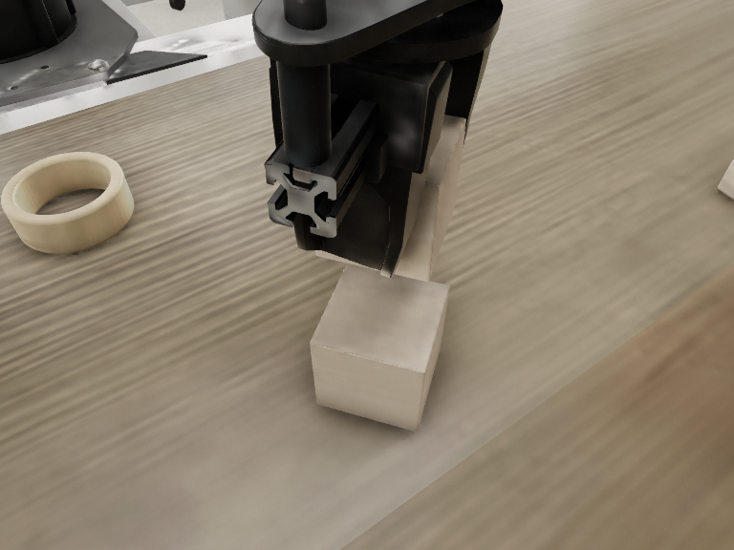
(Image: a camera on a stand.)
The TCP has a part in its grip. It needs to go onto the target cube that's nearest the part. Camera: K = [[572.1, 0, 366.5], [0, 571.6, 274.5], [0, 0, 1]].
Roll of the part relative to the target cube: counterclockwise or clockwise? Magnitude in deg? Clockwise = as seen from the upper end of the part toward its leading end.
1° clockwise

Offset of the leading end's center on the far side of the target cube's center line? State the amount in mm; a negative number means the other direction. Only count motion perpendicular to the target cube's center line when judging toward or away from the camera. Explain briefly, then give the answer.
Leading end at [387, 231], target cube at [382, 312]
Gap along the axis ≈ 11.5 mm
Pushed straight on, it lands at [386, 263]
Its miss has a component of 49.4 px to the far side
Scale that way ≈ 2.85 px/mm
Offset = 49.4 / 2.85 = 17.3 mm
Final answer: +17.3

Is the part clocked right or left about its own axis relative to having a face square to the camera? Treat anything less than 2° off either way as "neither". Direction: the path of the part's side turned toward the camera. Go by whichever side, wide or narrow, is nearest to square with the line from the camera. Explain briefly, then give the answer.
Across its leading end, its midline runs from [335, 220] to [442, 243]
Square to the camera, that would run from [332, 229] to [443, 233]
So it's rolled about 15° left
Final answer: left
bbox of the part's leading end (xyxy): [315, 188, 454, 283]
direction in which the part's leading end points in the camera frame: [0.00, 0.69, 0.72]
